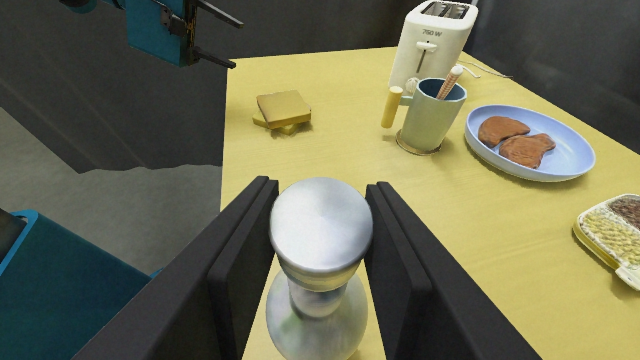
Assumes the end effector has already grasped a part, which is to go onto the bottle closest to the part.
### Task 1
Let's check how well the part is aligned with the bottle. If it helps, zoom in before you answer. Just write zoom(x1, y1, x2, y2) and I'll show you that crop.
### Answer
zoom(220, 160, 410, 350)
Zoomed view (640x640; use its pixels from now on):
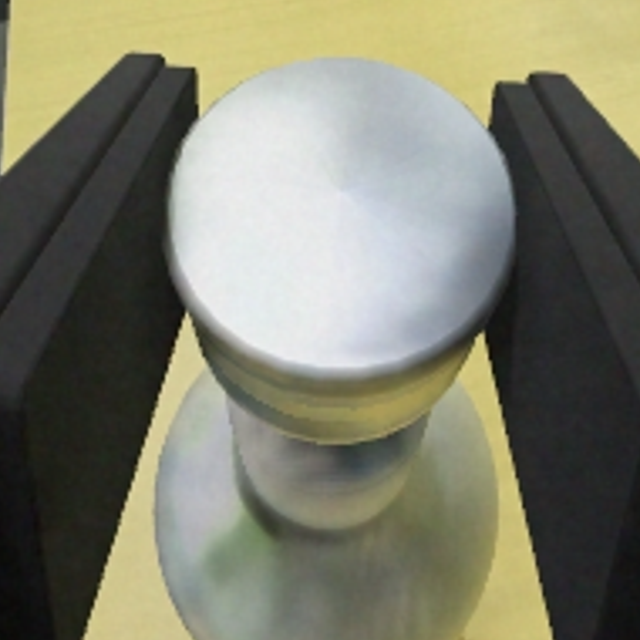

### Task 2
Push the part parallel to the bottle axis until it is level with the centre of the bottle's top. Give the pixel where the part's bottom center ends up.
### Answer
[332, 377]

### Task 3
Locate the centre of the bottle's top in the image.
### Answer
[329, 376]

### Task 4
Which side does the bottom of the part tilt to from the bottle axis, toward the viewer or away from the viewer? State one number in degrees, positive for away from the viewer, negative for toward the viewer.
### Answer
3.8

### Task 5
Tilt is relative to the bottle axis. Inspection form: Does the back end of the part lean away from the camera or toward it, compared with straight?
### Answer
The back end leans 3.8° toward the camera.

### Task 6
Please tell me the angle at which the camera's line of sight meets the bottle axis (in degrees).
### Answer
18.3

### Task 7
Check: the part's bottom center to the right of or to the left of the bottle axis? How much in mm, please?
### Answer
0 mm

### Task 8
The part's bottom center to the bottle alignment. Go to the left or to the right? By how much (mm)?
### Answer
0 mm

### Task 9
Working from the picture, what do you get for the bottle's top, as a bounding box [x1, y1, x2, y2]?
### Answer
[225, 279, 434, 493]

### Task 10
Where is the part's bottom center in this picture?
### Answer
[335, 292]

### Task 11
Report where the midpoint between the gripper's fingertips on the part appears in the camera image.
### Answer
[340, 174]

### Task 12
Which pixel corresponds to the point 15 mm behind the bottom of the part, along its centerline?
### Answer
[339, 230]

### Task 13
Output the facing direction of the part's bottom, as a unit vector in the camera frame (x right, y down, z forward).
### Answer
[-0.02, 0.60, 0.80]
